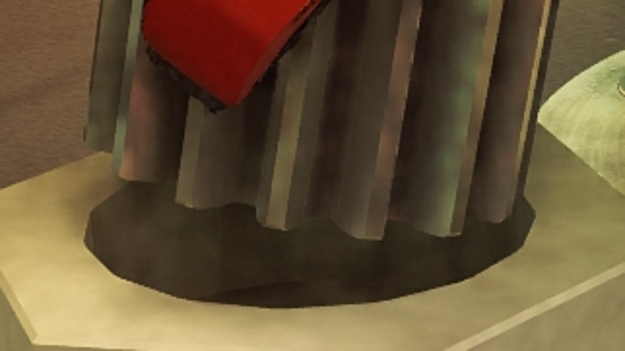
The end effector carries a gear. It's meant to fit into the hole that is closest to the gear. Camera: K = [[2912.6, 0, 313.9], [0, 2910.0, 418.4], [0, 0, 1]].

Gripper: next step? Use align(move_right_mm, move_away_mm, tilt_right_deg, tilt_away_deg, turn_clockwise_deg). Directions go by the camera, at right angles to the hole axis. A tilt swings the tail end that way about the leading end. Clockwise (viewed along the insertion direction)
align(0.3, 0.0, -11, -3, 0)

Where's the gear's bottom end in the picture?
(303, 163)

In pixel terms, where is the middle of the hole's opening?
(309, 220)

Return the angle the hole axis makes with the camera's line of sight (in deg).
69°

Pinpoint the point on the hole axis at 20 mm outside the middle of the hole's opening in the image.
(300, 21)

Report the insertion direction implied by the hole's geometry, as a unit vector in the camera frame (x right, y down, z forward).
[0.04, 0.90, 0.42]

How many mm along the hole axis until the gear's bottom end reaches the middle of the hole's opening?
6 mm

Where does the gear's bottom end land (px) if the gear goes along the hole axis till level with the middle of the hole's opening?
(305, 220)
